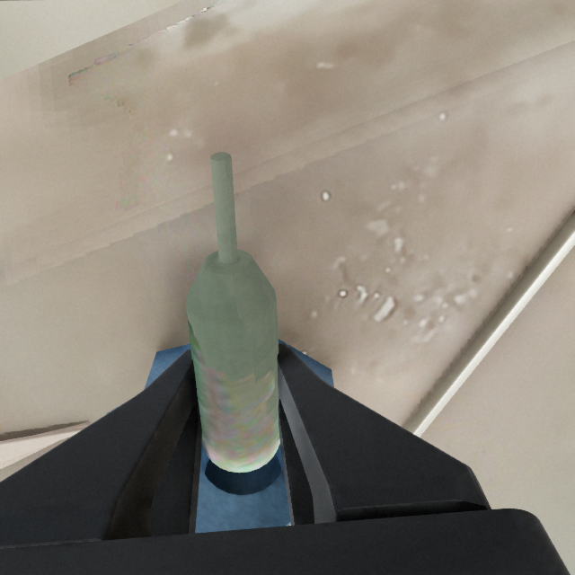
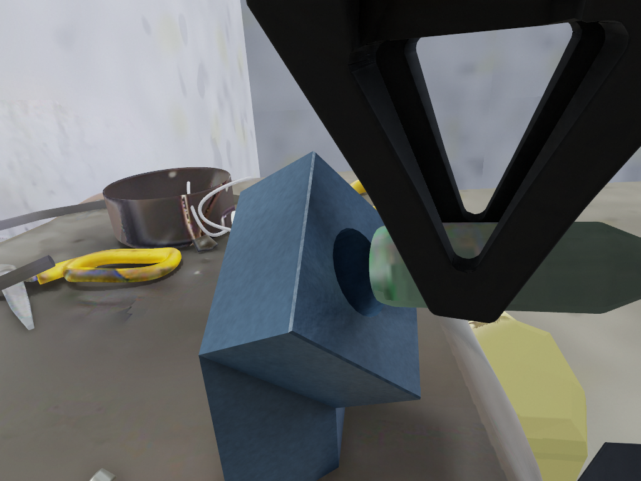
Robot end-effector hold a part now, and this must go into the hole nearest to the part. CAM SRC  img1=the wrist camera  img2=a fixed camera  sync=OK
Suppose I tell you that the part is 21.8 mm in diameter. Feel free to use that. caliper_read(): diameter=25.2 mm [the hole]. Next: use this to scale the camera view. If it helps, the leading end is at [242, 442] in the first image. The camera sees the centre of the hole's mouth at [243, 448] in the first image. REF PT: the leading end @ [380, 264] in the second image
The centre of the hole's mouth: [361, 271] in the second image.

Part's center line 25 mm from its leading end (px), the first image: [237, 377]
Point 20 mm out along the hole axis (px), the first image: [243, 423]
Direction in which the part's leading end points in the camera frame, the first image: [0.00, 0.81, 0.58]
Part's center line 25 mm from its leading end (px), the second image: [479, 265]
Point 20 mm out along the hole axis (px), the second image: [427, 250]
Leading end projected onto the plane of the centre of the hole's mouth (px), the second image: [361, 270]
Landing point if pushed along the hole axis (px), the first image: [242, 449]

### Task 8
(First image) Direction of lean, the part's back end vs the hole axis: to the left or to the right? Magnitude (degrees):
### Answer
3° left

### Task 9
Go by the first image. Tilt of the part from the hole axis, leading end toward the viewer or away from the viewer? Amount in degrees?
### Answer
20° toward

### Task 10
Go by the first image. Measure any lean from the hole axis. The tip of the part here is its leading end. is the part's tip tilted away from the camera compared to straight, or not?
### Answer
no
